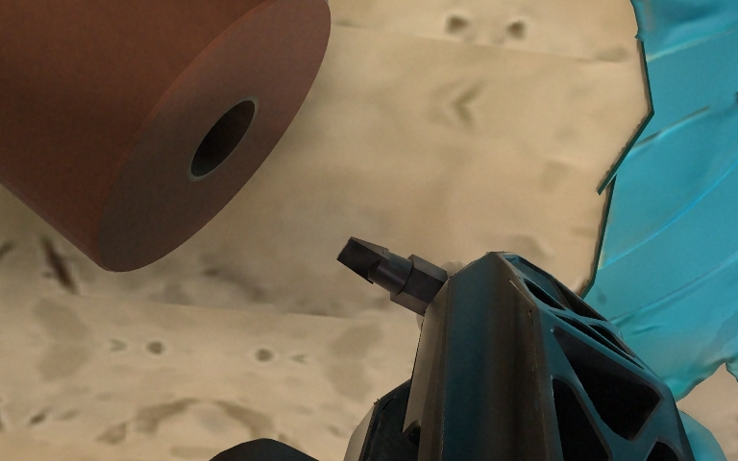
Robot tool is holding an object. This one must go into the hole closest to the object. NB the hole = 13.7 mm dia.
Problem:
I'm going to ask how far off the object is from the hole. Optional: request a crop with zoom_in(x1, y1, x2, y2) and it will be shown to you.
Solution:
zoom_in(100, 20, 490, 410)
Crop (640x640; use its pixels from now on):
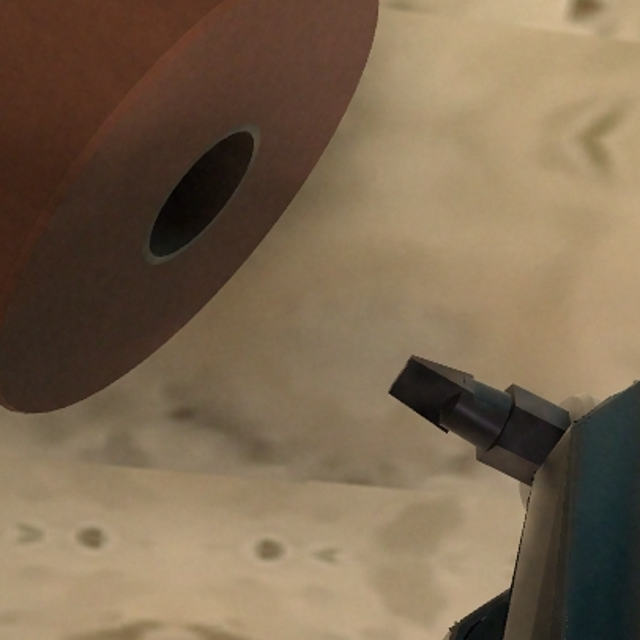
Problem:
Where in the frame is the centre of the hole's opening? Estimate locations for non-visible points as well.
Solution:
[202, 194]
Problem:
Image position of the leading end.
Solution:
[399, 374]
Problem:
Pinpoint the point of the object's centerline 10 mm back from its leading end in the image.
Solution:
[499, 424]
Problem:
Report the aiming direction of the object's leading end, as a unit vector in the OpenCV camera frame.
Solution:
[-0.86, -0.44, -0.26]
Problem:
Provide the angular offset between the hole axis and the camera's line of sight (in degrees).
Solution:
72
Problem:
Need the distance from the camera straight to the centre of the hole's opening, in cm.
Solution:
12.6 cm
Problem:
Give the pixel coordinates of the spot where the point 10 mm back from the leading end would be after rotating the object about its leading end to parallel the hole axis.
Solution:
[492, 447]
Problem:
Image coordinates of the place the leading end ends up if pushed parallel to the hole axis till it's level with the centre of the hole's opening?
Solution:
[189, 207]
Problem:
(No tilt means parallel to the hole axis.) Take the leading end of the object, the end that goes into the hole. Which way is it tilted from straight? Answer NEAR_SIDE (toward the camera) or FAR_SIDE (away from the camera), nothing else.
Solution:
NEAR_SIDE
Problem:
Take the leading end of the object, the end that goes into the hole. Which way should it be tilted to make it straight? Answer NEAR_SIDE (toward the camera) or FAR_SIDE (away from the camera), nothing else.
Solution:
FAR_SIDE
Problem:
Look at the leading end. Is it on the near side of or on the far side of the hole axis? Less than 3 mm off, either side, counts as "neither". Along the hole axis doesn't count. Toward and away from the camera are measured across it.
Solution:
neither
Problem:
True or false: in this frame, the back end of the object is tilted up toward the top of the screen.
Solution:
True
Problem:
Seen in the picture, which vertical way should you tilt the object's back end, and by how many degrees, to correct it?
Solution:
Down, 11°
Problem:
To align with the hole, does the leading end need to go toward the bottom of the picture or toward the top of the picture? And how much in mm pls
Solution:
2 mm up
